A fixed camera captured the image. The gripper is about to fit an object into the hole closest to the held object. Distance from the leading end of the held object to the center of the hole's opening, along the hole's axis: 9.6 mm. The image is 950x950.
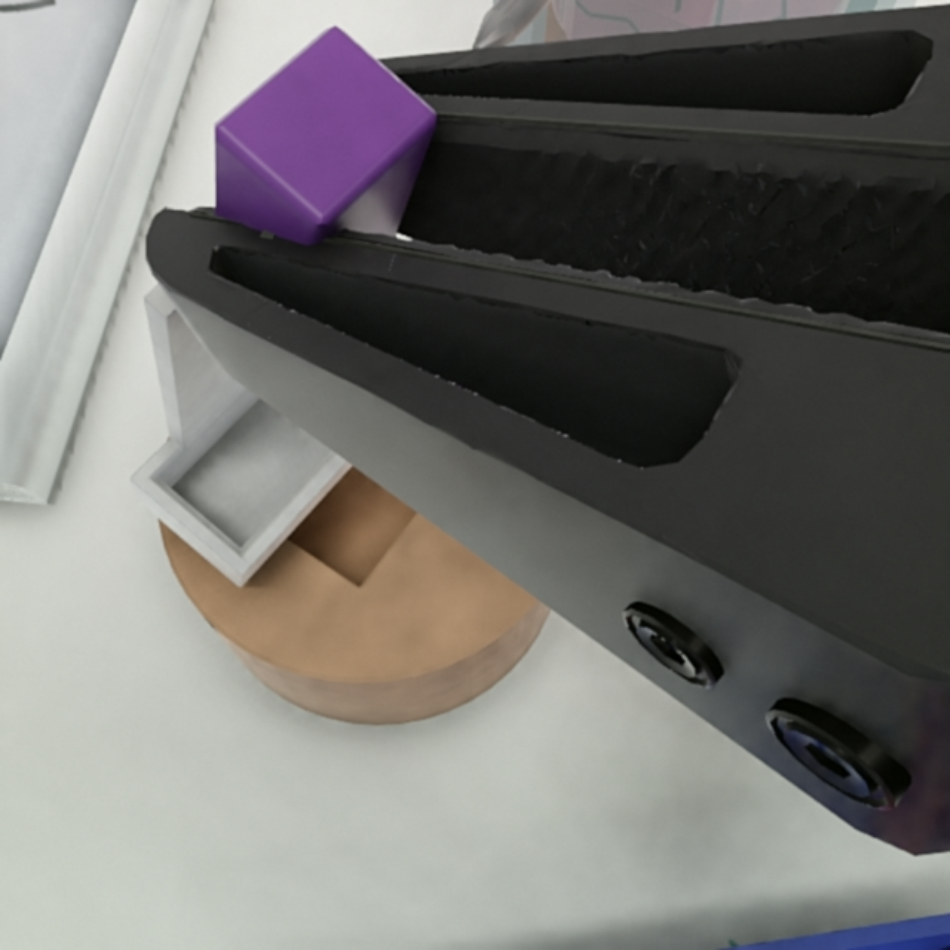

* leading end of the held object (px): [265, 464]
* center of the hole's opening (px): [370, 471]
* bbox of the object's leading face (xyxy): [136, 348, 383, 588]
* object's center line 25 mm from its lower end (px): [272, 425]
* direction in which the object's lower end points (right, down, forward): [-0.25, 0.23, 0.94]
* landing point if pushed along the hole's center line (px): [274, 486]
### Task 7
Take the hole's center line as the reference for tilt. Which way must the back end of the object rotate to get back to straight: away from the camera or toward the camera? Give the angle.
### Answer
Away from the camera, 15.3°
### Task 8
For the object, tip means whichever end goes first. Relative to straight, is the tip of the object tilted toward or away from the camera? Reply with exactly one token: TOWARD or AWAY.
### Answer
AWAY
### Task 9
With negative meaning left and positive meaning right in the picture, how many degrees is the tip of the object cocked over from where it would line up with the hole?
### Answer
-9.3°
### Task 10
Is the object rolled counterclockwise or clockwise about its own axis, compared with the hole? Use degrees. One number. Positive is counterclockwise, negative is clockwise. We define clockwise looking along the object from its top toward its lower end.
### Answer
-3.4
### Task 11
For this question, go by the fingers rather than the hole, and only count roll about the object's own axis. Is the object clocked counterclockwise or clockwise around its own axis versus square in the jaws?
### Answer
clockwise
